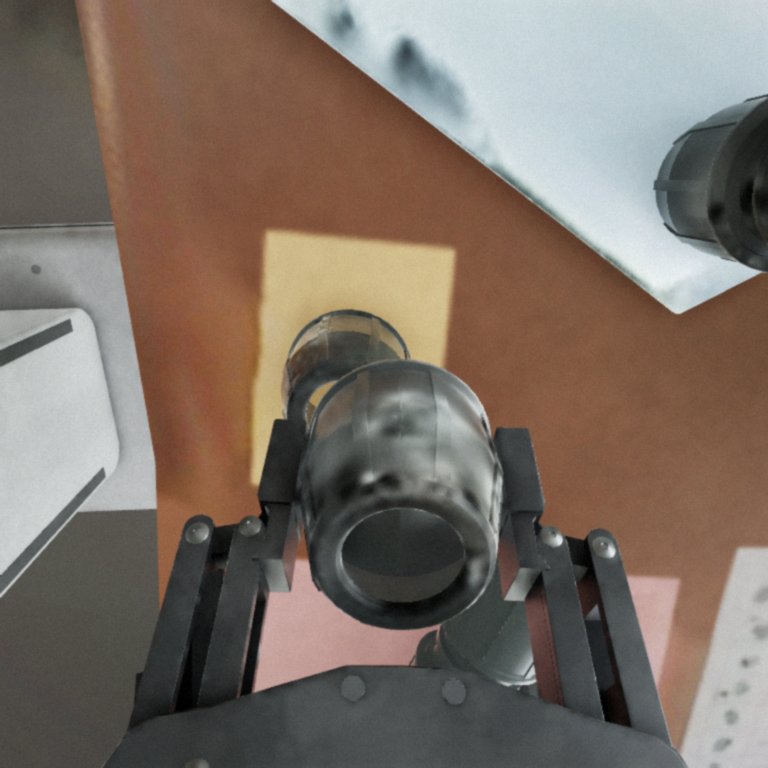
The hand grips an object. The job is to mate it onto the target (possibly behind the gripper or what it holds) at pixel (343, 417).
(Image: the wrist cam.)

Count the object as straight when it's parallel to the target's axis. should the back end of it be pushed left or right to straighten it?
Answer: right
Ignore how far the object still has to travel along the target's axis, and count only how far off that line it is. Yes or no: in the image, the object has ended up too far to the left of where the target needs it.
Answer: No
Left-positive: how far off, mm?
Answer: -15.5 mm
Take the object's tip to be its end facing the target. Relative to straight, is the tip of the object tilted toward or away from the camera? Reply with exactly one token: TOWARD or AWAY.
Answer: TOWARD
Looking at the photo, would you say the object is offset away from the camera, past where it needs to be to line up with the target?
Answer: No
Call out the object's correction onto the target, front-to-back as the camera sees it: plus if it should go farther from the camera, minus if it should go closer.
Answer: +3.2 mm
